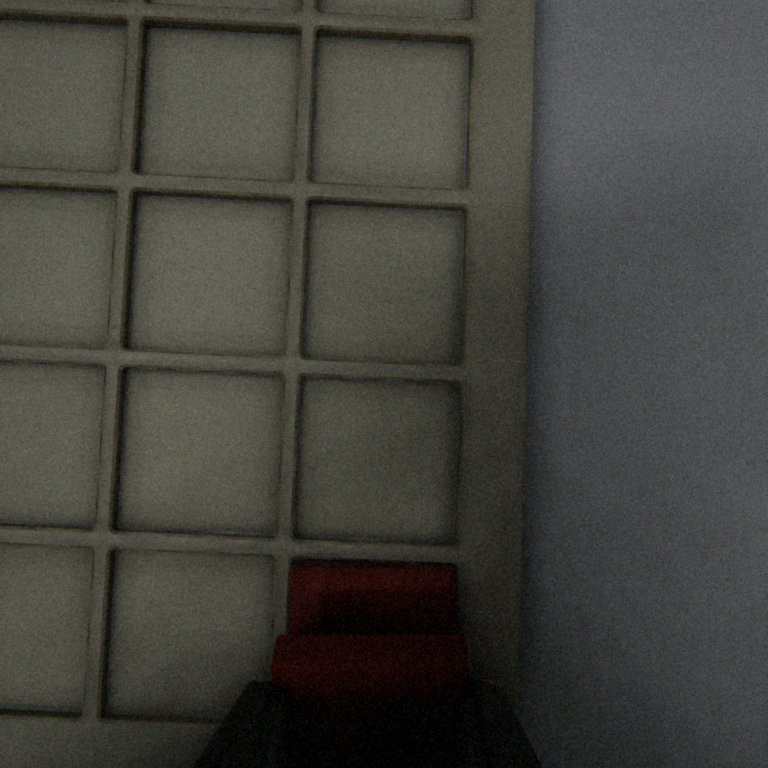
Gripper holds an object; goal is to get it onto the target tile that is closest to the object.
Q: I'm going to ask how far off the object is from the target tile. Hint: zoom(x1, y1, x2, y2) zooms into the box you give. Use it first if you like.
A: zoom(200, 418, 550, 768)
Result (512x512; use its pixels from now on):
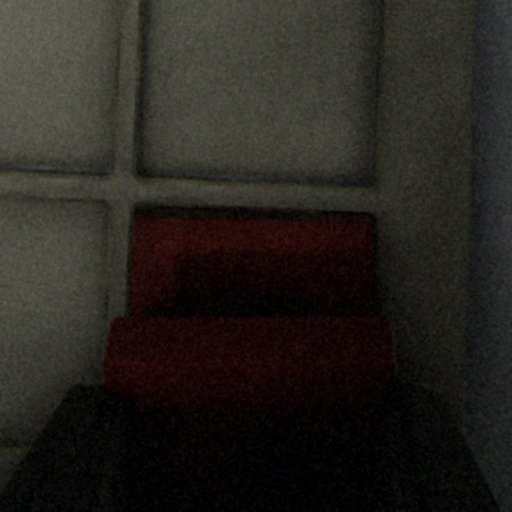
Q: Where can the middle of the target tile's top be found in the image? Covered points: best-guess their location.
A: (250, 341)
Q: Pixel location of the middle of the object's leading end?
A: (253, 409)
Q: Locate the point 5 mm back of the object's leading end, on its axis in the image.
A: (252, 456)
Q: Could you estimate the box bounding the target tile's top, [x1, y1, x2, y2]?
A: [124, 215, 374, 469]
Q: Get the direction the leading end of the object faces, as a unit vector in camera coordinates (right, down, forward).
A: [0.01, -0.48, 0.88]
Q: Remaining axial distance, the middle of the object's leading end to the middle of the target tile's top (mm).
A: 9.1 mm
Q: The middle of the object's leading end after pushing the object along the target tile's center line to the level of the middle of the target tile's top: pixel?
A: (253, 377)
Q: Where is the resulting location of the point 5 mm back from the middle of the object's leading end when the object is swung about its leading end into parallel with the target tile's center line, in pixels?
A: (253, 429)
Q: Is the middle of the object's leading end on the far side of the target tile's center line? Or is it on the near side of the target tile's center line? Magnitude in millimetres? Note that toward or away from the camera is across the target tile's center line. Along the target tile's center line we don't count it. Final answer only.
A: Far side, 3.6 mm
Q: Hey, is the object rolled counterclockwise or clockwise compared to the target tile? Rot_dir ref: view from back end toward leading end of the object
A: Counterclockwise
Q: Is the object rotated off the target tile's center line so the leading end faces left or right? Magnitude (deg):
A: Right, 1°
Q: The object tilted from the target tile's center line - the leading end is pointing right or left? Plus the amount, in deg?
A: Right, 1°
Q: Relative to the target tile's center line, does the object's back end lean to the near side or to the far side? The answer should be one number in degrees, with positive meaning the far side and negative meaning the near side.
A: +32
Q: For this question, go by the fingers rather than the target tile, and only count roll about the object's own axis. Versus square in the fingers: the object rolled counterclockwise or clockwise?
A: Counterclockwise
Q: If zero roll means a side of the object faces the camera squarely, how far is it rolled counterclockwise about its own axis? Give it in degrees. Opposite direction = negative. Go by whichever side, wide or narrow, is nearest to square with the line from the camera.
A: +2
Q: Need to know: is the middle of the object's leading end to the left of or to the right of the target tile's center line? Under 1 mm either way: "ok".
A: ok
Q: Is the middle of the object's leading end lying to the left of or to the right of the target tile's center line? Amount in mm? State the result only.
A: Right, 0.3 mm
